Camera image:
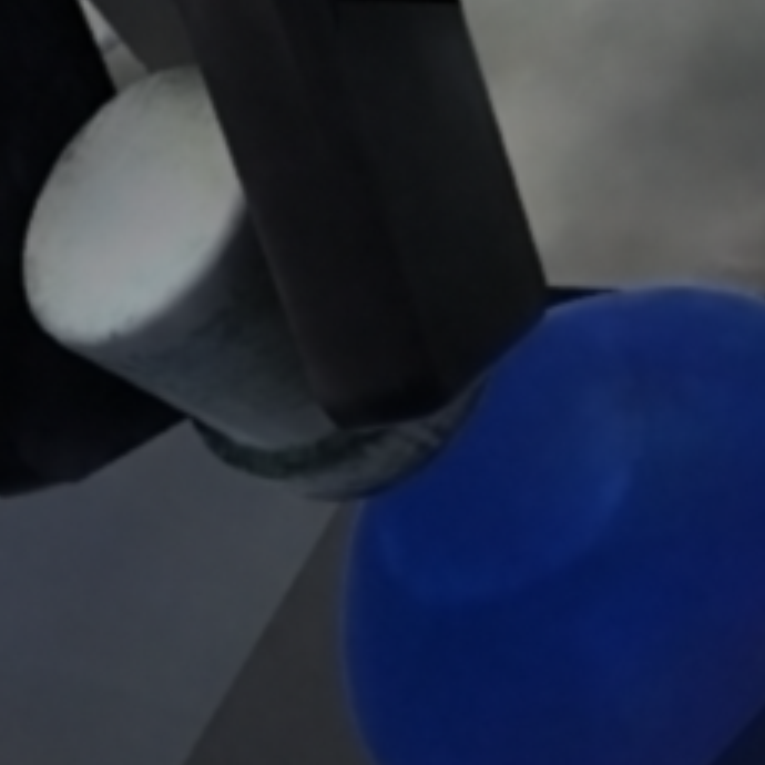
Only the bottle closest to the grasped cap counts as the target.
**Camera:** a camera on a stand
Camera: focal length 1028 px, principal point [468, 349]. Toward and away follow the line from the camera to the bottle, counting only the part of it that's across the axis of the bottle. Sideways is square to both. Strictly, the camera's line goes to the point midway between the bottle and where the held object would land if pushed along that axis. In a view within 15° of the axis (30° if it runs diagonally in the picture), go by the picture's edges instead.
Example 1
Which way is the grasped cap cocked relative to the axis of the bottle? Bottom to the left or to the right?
right
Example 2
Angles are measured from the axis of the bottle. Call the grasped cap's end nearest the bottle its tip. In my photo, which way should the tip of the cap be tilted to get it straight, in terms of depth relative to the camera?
Toward the camera
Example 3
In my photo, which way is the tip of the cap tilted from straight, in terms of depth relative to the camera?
Away from the camera
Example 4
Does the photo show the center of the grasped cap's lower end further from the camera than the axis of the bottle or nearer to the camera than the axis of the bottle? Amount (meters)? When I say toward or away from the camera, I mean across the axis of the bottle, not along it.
further, 0.0054 m
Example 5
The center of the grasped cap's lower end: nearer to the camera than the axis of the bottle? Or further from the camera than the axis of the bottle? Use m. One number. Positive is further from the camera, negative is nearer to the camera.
0.0054
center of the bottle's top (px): [516, 389]
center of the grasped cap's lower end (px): [364, 347]
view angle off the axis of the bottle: 48 degrees
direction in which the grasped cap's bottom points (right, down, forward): [0.49, 0.37, 0.79]
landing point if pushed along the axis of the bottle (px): [417, 411]
